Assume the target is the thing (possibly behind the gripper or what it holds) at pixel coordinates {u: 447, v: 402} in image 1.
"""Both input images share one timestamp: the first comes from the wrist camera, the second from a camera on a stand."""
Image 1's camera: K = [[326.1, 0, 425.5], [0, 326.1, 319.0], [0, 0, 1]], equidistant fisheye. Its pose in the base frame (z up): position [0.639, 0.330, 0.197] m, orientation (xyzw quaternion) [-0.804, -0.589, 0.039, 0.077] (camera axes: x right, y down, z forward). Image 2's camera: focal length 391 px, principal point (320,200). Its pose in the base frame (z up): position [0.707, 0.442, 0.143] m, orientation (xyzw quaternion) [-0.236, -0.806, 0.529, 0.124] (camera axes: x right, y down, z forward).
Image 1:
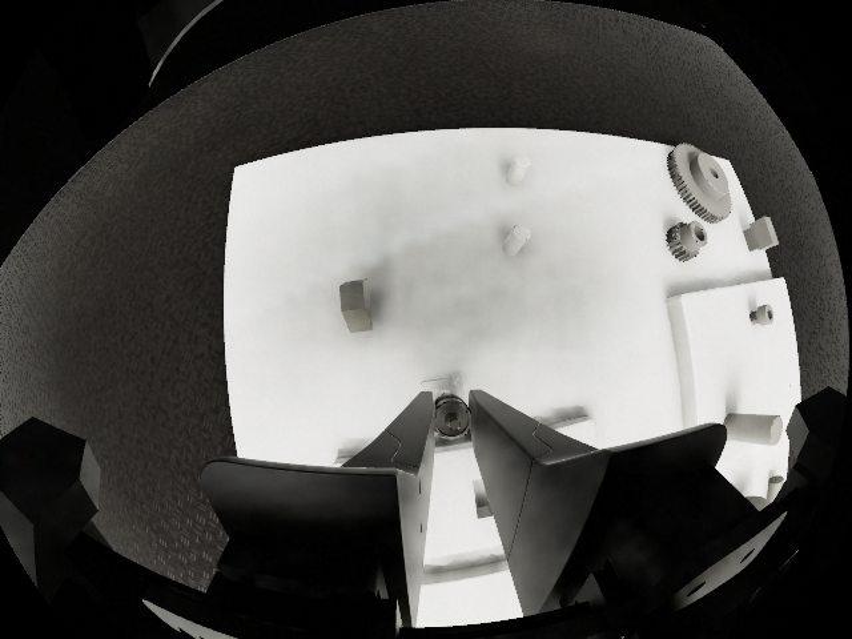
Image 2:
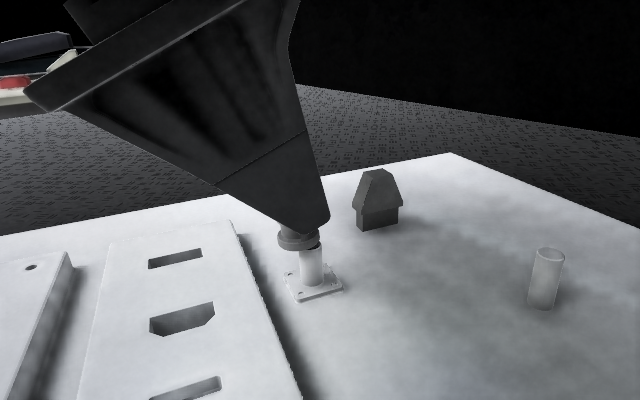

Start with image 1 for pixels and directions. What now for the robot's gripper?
Swing the held object's rear end 3 degrees toward the top of the picture, pivoting on its leading end. Shift the held object 3.6 mm toward the top of the picture. Then guide it straight on.
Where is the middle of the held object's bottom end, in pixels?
(448,413)
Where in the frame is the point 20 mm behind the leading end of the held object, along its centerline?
(454,423)
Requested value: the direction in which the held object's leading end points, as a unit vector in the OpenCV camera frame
[-0.02, 0.12, 0.99]
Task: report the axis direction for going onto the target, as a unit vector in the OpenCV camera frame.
[-0.03, 0.17, 0.99]
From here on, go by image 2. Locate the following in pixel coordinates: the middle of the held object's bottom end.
(299,240)
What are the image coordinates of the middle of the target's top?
(309,244)
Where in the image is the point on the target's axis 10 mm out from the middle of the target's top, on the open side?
(307,218)
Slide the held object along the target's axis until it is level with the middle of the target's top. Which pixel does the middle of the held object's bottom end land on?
(299,246)
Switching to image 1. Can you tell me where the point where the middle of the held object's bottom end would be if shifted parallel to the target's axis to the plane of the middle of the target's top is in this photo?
(447,412)
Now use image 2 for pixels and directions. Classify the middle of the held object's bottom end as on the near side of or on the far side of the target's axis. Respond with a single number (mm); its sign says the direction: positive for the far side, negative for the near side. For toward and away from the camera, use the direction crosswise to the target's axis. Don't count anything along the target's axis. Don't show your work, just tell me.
-0.7
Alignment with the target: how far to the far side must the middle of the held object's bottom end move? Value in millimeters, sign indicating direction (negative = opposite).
0.7
